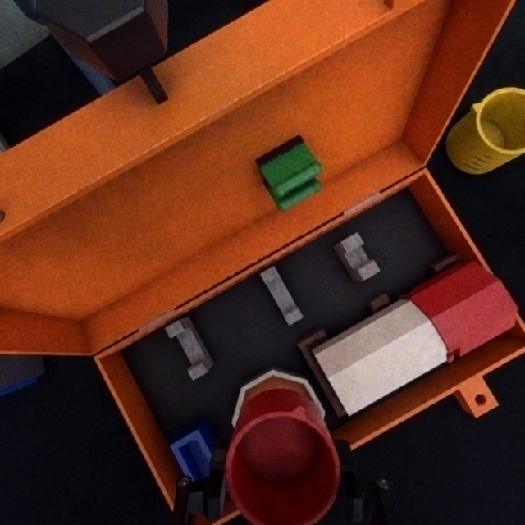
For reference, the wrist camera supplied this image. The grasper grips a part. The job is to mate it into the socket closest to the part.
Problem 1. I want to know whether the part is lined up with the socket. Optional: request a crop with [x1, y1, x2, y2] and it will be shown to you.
[150, 315, 360, 525]
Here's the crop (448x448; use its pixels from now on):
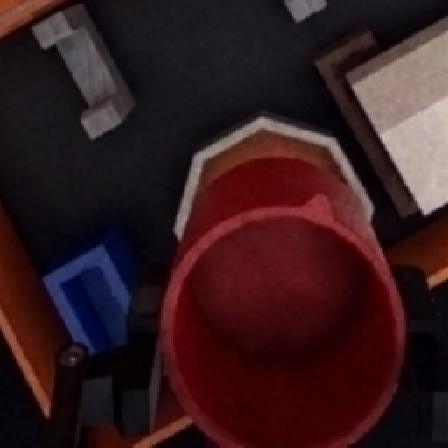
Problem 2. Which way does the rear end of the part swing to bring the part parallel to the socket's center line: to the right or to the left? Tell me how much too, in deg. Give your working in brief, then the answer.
Leading end at (277, 257)
30 mm back along its center line: (280, 307)
If it were straight, that would be at (279, 311)
The difference has a component of 1.4 px to the right
At about 4.11 px/mm, that's 1.4 / 4.11 = 0.3 mm
Its rear end leans asin(0.3 / 30) = 1° that way, so its leading end points to the left
Answer: left, 1°
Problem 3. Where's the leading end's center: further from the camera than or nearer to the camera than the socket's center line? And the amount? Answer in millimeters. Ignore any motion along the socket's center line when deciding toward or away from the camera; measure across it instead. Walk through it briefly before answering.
Leading end at (277, 257), socket at (273, 219)
Gap along the axis ≈ 50.9 mm
Pushed straight in, it lands at (275, 193)
Its miss has a component of 26.4 px nearer to the camera
Scale that way ≈ 2.89 px/mm
Offset = 26.4 / 2.89 = 9.1 mm
Answer: nearer, 9.1 mm
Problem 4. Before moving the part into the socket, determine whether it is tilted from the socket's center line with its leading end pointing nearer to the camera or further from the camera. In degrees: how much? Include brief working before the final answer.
If it were straight, the part would be seen about 23° from end-on
It's seen about 22° from end-on
Its rear end leans 23 - 22 = 1° nearer to the camera, so its leading end points further from the camera
Answer: further, 1°
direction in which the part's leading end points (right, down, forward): [0.03, 0.10, 1.00]
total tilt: 2°
